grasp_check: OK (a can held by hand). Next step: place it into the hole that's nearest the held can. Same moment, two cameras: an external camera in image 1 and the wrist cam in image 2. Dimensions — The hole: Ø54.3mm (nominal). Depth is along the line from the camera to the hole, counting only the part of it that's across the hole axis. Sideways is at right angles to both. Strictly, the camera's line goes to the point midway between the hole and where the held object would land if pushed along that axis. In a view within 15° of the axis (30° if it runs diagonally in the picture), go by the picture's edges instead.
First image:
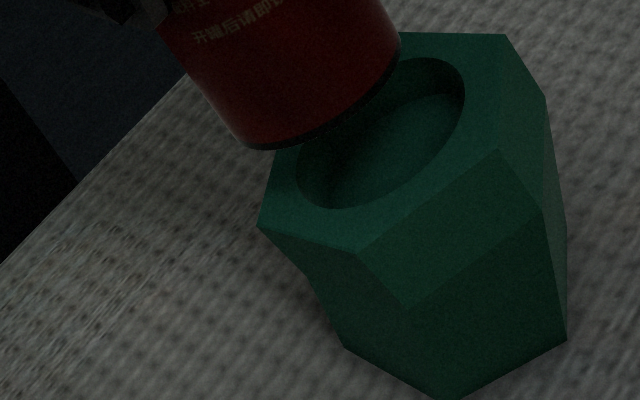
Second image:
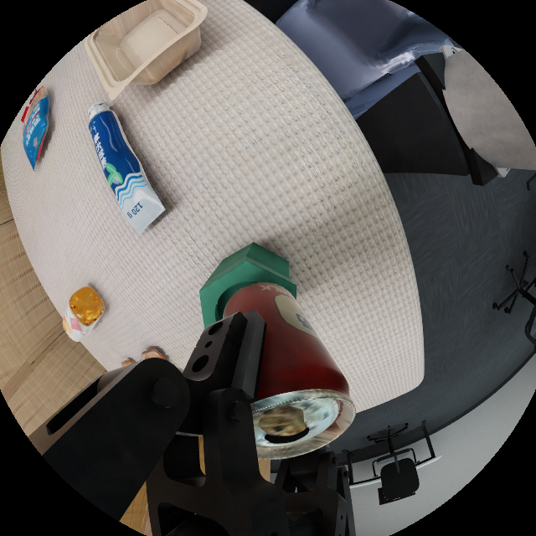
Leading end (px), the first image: [314, 84]
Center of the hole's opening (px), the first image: [376, 130]
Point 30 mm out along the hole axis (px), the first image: [315, 54]
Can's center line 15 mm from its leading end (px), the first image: [287, 41]
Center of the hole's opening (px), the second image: [249, 315]
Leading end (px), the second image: [261, 317]
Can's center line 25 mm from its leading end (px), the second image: [266, 338]
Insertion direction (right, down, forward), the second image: [-0.12, -0.17, 0.98]
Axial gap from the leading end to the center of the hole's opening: 18.9 mm
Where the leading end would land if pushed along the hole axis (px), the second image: [259, 307]
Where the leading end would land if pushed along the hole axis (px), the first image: [352, 129]
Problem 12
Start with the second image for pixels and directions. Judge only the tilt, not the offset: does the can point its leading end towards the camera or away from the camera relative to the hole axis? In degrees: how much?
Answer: Towards, 6 degrees
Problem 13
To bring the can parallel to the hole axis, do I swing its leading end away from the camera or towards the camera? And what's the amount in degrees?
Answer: Away, 6 degrees
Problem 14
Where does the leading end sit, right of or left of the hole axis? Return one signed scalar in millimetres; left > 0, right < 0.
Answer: -8.3
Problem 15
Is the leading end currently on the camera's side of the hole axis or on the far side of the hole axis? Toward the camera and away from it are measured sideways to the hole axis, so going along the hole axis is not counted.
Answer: Camera's side
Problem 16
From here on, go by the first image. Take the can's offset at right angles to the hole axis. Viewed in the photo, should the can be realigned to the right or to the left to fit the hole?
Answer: Right
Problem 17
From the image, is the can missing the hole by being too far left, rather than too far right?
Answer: Yes
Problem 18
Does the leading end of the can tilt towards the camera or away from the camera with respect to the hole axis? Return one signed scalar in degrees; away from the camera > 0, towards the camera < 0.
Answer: -1
